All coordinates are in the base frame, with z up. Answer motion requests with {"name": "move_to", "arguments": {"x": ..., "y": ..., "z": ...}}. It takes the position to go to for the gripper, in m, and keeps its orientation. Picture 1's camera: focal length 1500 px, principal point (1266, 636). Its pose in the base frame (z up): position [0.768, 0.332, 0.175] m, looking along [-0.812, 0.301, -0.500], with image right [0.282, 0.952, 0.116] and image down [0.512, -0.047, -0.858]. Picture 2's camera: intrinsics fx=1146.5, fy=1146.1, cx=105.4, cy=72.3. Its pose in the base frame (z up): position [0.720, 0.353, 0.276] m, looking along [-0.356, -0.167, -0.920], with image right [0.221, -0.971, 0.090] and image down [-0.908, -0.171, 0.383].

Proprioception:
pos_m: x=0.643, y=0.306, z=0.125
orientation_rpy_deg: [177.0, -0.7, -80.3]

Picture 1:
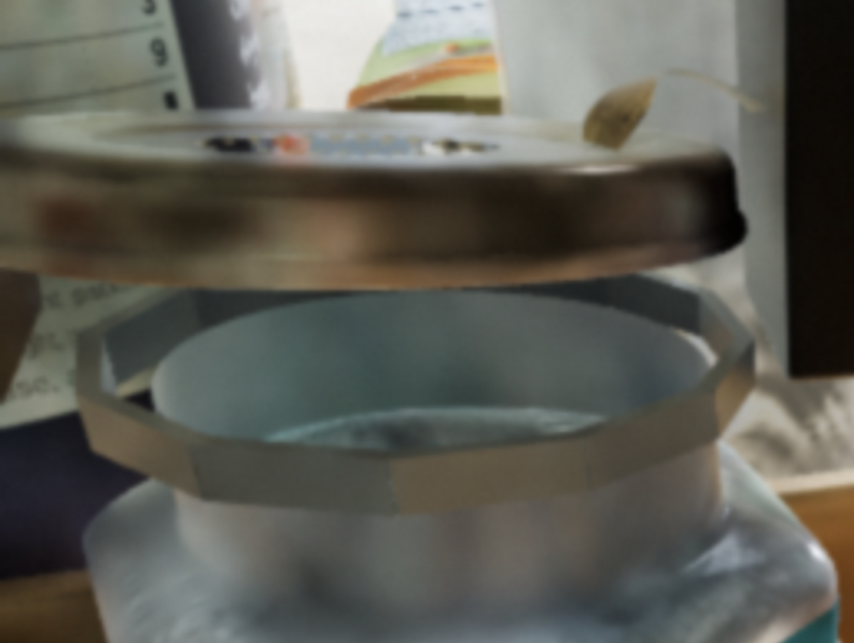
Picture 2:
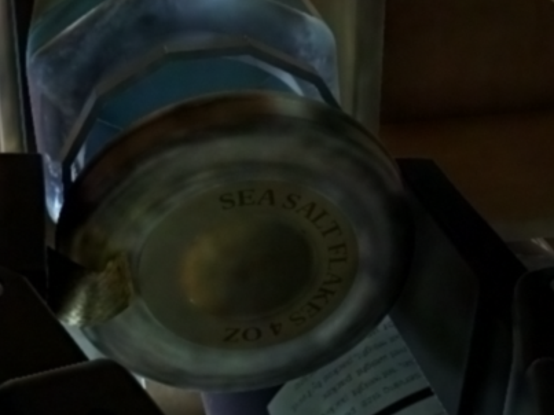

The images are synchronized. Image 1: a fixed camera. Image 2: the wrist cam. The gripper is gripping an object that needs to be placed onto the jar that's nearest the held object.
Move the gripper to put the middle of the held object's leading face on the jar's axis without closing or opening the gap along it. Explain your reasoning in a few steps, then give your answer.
Now at x=0.643, y=0.306, z=0.125
Move by x=0.004, y=0.003, z=0.000
x: 0.643 + 0.004 = 0.647
y: 0.306 + 0.003 = 0.309
z: 0.125 + 0.000 = 0.125
So: {"name": "move_to", "arguments": {"x": 0.647, "y": 0.309, "z": 0.125}}

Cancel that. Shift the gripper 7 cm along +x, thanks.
{"name": "move_to", "arguments": {"x": 0.713, "y": 0.306, "z": 0.125}}
